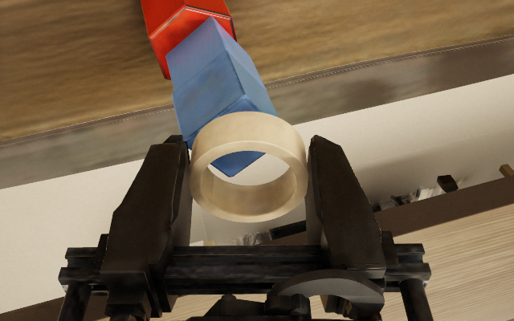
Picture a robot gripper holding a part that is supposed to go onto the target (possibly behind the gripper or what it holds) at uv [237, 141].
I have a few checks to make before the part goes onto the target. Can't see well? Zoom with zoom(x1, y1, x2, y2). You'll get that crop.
zoom(150, 30, 340, 220)
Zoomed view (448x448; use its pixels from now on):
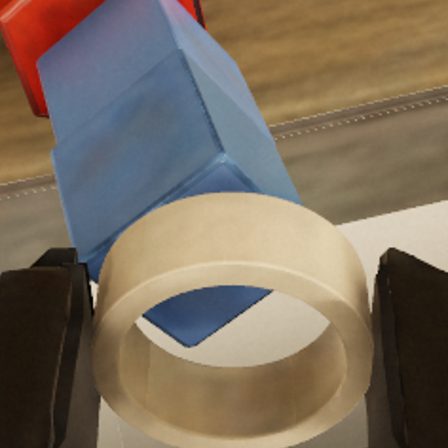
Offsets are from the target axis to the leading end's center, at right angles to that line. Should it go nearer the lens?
Yes
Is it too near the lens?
No
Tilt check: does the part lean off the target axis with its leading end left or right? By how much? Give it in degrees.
right, 14.0°
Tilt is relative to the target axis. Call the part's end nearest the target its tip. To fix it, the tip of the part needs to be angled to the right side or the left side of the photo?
It needs to be angled to the left side.
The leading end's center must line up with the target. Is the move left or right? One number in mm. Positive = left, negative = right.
+2
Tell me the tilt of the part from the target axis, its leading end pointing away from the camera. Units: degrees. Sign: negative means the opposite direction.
+4.5
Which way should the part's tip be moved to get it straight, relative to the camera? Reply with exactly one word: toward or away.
toward
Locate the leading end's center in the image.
[232, 294]
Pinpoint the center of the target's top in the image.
[205, 262]
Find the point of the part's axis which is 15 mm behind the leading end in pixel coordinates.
[232, 367]
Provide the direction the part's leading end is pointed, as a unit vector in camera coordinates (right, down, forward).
[-0.01, -0.70, 0.71]
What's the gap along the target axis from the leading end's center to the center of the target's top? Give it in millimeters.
8 mm
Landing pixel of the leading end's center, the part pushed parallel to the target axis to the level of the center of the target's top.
[220, 261]
